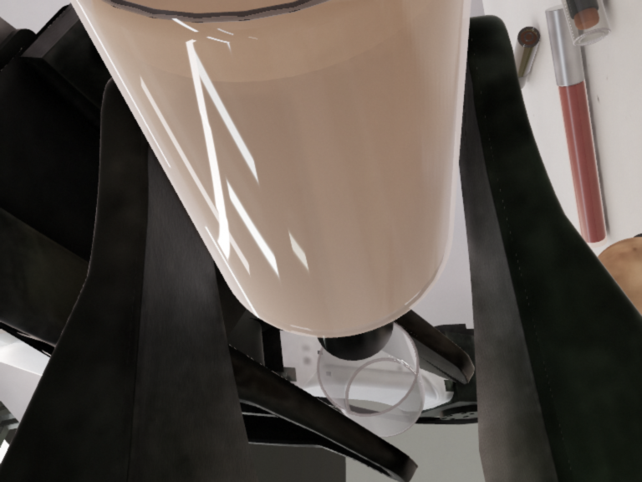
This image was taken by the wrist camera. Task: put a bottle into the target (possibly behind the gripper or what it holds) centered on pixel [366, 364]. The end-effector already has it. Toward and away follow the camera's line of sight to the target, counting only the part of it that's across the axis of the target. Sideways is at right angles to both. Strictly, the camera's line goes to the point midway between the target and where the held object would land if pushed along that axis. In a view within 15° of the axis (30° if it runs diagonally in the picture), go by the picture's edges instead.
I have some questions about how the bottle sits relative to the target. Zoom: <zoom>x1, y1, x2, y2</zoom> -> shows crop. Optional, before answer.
<zoom>200, 120, 540, 460</zoom>
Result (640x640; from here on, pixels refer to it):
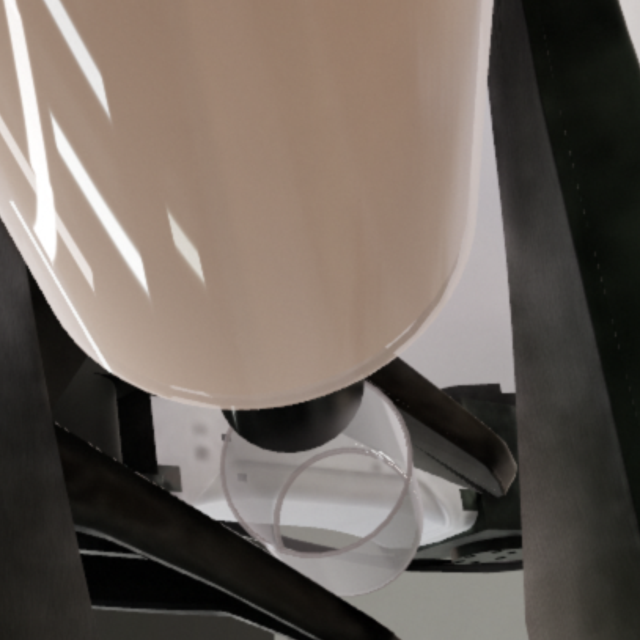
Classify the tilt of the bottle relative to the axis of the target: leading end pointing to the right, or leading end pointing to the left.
left
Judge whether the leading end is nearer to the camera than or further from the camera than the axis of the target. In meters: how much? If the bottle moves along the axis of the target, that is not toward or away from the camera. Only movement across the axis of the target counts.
further, 0.0044 m
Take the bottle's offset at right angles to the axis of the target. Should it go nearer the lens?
Yes
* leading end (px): (291, 387)
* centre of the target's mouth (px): (314, 459)
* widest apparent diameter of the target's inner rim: 186 px
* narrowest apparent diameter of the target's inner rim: 174 px
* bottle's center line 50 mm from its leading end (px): (234, 130)
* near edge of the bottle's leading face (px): (324, 450)
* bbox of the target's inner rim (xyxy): [224, 373, 407, 552]
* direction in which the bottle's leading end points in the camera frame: [0.13, 0.50, 0.86]
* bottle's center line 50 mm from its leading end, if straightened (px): (170, 152)
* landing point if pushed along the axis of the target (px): (308, 422)
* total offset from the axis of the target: 0.0047 m
